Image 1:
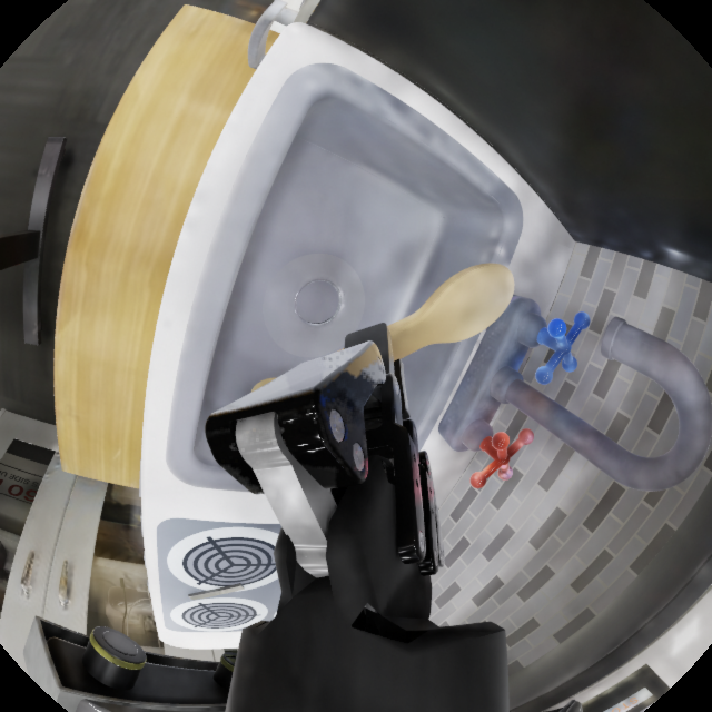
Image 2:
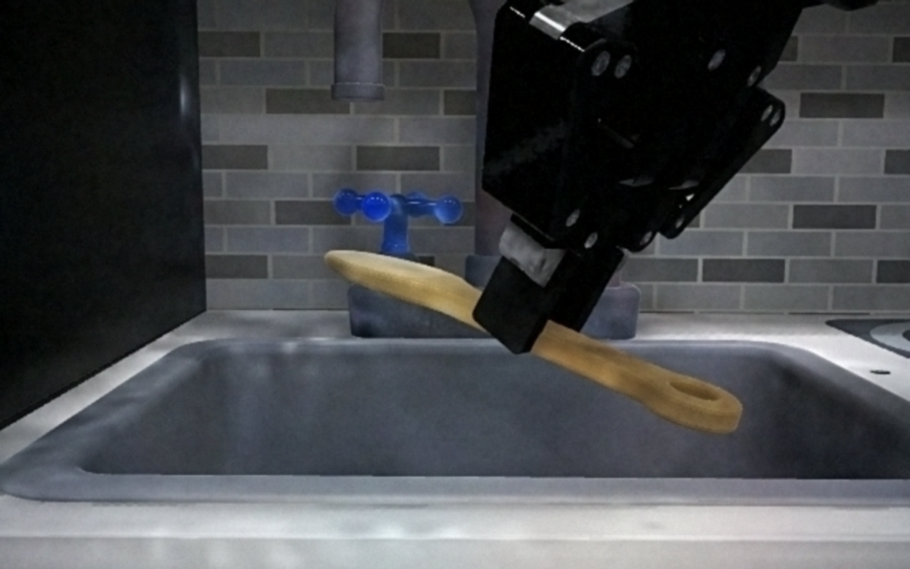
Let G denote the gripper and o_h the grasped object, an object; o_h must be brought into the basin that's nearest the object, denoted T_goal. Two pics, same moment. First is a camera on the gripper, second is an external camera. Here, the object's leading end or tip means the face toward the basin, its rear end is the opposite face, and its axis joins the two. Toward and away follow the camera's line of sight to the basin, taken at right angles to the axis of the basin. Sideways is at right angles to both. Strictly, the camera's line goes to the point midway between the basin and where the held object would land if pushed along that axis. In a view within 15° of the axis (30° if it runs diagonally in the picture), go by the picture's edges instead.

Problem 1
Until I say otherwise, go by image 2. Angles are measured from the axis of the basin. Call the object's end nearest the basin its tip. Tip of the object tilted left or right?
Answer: Left
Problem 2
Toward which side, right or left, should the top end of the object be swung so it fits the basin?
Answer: left
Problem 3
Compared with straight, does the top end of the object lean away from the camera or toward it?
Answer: toward
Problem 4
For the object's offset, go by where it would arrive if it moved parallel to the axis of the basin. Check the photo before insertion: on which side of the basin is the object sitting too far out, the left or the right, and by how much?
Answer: The left, 1.5 mm
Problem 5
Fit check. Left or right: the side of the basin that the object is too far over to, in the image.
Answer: Left
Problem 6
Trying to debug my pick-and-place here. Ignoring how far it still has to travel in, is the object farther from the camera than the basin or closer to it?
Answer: Farther
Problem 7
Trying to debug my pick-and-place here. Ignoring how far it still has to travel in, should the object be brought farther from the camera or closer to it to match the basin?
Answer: Closer
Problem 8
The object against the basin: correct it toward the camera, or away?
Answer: toward the camera
